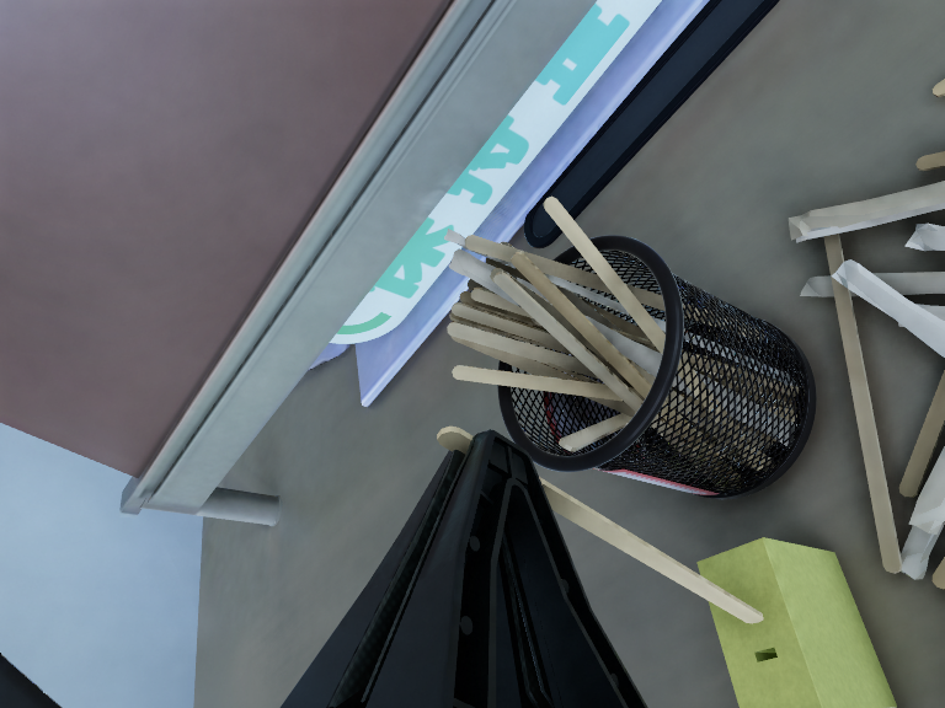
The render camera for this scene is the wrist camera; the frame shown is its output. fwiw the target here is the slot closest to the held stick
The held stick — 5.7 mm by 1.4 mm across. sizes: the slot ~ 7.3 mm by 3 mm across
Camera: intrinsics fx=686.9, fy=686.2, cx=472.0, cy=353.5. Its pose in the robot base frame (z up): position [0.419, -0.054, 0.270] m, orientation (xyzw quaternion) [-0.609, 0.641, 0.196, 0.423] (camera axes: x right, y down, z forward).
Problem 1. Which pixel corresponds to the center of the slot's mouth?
[765, 654]
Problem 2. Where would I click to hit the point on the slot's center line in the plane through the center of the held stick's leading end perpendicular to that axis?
[756, 654]
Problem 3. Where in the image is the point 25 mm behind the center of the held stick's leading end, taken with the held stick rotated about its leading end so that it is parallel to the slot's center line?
[711, 616]
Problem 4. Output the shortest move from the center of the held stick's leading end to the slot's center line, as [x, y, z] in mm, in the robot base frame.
[-10.1, 0.6, 0.0]
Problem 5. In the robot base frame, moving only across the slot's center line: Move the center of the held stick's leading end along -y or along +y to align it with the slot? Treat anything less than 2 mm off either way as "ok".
ok
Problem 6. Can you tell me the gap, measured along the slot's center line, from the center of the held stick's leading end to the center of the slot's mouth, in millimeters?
5.2
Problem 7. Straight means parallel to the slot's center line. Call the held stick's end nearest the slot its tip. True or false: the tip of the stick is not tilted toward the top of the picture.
True
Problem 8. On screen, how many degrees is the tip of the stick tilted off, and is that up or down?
13°, down
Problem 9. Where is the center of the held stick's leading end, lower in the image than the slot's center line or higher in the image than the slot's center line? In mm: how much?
10.1 mm higher
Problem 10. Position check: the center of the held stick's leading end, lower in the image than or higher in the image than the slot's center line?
Higher
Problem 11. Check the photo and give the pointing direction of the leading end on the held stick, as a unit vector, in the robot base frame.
[-0.23, 0.07, -0.97]
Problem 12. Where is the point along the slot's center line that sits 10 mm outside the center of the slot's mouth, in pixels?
[748, 654]
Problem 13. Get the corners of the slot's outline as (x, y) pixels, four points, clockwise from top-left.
[754, 652], [774, 647], [777, 657], [757, 662]
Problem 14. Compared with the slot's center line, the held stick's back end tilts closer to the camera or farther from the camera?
Closer
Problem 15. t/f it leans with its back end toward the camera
true
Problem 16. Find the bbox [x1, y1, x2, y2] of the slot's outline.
[754, 647, 777, 662]
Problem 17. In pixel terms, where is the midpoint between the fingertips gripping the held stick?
[484, 456]
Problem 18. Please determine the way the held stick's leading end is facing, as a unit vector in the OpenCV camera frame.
[0.69, 0.49, 0.53]
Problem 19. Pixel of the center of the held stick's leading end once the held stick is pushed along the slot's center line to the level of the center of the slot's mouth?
[766, 620]
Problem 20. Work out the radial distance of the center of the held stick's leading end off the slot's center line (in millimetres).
10.2
